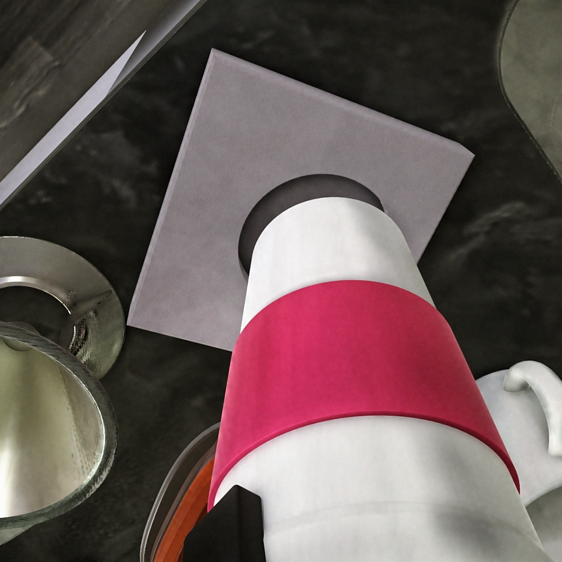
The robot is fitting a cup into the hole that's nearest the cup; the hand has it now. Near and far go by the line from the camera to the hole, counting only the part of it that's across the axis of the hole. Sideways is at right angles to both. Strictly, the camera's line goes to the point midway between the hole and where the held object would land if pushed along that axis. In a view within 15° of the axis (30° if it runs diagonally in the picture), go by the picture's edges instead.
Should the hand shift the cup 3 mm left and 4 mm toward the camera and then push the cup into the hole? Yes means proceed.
No. That move goes the wrong way. Tilt the cup's tail end 8 deg right and 6 deg toward the camera, pivoting on its leading end. Move the cup 3 mm left and 4 mm away from the camera. Then slide it straight in.

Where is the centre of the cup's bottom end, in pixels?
(329, 263)

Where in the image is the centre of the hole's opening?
(316, 249)

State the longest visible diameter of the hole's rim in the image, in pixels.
158 px

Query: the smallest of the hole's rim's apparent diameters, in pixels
139 px

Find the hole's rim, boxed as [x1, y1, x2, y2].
[238, 174, 393, 316]

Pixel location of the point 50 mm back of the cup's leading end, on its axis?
(339, 341)

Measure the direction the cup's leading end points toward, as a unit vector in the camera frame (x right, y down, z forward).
[-0.01, -0.60, 0.80]

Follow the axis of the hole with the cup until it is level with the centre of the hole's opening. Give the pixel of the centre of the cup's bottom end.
(319, 239)

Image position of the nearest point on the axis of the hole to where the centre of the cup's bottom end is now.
(326, 273)
